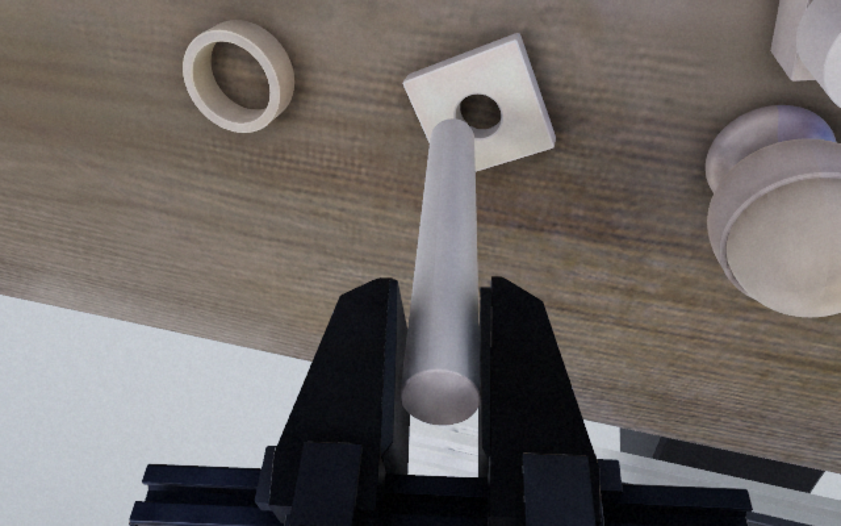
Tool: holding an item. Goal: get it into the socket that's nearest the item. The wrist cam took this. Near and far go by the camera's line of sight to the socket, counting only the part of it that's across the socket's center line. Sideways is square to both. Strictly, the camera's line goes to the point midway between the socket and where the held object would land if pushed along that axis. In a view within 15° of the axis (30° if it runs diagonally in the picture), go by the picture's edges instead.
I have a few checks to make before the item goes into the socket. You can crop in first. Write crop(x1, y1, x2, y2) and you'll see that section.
crop(360, 10, 600, 250)
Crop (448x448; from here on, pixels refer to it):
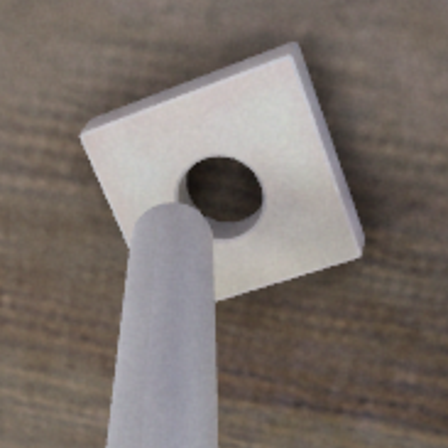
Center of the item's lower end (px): [172, 240]
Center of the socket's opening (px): [220, 199]
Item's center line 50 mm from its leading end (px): [161, 384]
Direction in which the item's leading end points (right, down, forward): [0.07, -0.57, 0.82]
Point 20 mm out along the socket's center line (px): [202, 239]
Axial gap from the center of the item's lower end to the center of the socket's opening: 29 mm
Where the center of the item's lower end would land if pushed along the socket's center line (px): [200, 181]
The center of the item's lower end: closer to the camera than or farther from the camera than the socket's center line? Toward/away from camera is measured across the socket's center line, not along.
Closer
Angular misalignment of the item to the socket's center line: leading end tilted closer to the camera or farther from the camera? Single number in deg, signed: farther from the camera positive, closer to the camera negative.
3
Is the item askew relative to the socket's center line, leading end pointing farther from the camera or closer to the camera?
Farther
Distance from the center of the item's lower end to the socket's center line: 5 mm
